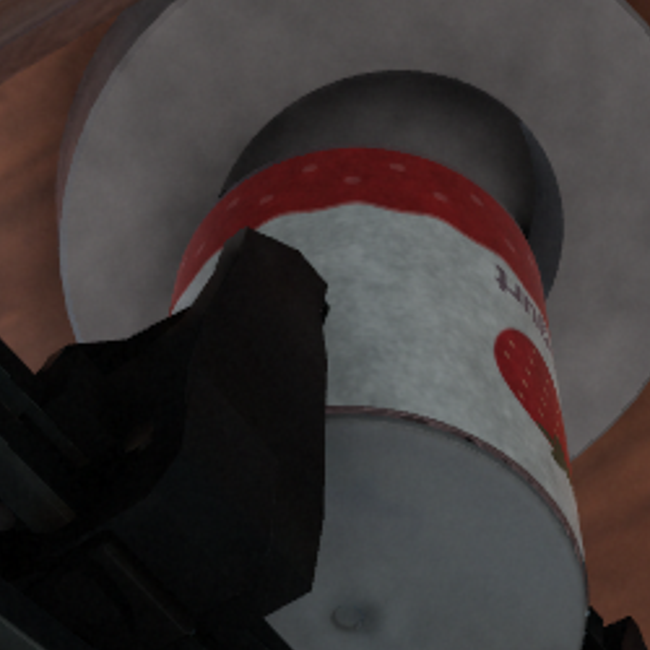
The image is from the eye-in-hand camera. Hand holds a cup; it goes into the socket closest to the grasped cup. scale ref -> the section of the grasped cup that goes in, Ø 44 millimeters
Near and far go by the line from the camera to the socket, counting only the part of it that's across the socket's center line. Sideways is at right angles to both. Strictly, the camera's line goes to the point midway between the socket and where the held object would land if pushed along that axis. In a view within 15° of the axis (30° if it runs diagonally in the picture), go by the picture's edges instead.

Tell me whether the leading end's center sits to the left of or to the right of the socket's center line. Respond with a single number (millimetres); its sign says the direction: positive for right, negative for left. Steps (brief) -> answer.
Leading end at (357, 306), socket at (387, 244)
Gap along the axis ≈ 15.0 mm
Pushed straight in, it lands at (337, 262)
Its miss has a component of 53.1 px left
Scale that way ≈ 7.93 px/mm
Offset = 53.1 / 7.93 = 6.7 mm
Final answer: -6.7
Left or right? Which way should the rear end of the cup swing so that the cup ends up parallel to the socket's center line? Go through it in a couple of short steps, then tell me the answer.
Leading end at (357, 306)
50 mm back along its center line: (349, 553)
If it were straight, that would be at (444, 497)
The difference has a component of 110.4 px left
At about 10.31 px/mm, that's 110.4 / 10.31 = 10.7 mm
Its rear end leans asin(10.7 / 50) = 12° that way, so its leading end points right
Final answer: right
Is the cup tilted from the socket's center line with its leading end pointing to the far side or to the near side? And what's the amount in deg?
near side, 2°
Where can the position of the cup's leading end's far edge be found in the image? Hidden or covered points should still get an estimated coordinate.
(428, 445)
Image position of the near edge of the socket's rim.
(312, 91)
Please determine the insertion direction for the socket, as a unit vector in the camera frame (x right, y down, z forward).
[-0.08, -0.39, 0.92]
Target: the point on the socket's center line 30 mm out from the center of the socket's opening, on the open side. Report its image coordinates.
(436, 335)
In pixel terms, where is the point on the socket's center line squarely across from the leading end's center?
(410, 287)
